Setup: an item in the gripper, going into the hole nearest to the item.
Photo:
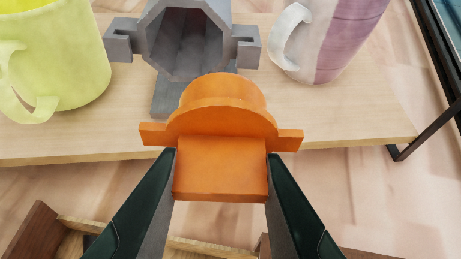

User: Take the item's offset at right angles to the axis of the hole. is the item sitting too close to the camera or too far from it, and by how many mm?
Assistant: too far from the camera, 3.3 mm
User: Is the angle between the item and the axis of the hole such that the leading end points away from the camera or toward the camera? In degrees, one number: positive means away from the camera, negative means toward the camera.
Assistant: -9
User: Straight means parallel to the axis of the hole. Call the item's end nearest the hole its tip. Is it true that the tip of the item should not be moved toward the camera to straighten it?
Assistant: Yes
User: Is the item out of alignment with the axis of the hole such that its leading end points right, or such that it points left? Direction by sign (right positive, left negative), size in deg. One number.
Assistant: 0
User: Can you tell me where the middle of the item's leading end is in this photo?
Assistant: (223,101)
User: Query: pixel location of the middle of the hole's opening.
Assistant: (185,45)
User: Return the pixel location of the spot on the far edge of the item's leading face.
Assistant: (218,124)
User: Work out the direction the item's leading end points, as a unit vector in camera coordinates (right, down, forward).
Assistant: [0.01, -0.81, 0.58]
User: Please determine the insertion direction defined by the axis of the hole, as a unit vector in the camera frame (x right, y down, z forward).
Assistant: [-0.02, -0.72, 0.70]
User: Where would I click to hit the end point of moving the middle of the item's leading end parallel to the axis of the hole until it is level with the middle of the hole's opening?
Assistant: (223,55)
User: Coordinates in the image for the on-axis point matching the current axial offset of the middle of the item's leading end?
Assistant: (177,90)
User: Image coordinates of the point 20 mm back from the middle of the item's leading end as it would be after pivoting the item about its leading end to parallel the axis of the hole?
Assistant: (223,133)
